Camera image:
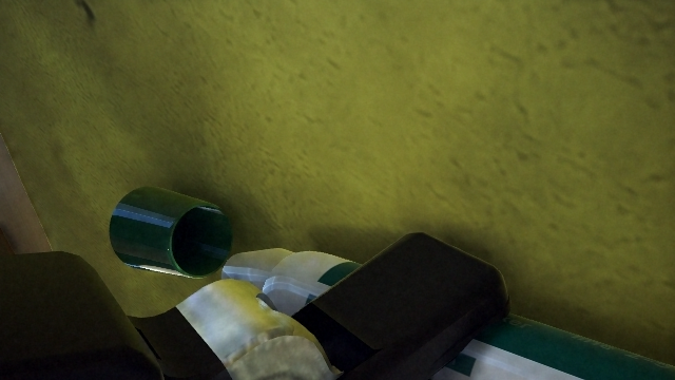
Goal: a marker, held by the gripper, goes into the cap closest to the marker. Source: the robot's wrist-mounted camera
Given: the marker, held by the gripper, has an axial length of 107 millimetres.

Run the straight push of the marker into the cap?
Not yet. Swing the marker's rear end 4 deg toward the top of the picture and 3 deg toward the viewer, pivoting on its leading end. Shift the marker 4 mm toward the top of the picture. Then push it straight in.
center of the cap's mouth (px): (202, 240)
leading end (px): (238, 273)
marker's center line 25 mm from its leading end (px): (328, 309)
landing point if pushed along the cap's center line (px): (195, 261)
